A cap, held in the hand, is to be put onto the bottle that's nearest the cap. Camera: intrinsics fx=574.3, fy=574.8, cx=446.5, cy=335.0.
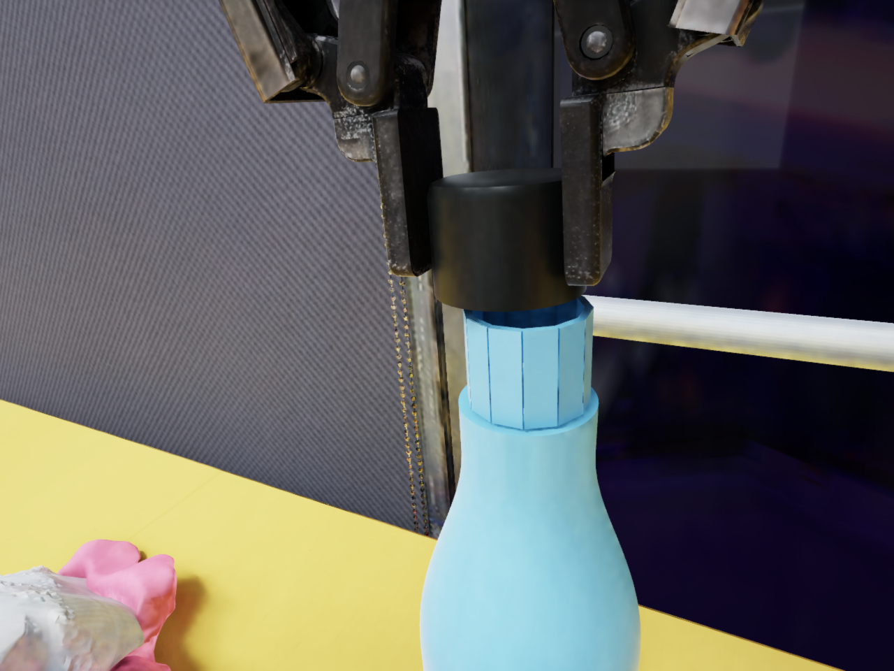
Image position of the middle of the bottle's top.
(526, 306)
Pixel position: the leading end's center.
(509, 289)
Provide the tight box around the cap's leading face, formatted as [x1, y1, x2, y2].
[434, 271, 586, 311]
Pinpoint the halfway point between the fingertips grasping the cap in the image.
(502, 275)
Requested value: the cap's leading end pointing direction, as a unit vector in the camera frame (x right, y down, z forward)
[0.07, 0.94, 0.33]
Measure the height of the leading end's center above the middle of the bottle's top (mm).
4
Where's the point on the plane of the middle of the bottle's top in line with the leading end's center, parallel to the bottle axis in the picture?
(509, 303)
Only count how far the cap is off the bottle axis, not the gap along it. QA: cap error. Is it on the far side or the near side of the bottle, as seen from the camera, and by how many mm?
Far side, 3 mm
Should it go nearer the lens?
Yes
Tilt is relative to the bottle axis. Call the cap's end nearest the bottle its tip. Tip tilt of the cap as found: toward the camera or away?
As found, the tip is tilted 3° toward the camera.
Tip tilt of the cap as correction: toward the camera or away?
As correction, the tip should be tilted 3° away from the camera.
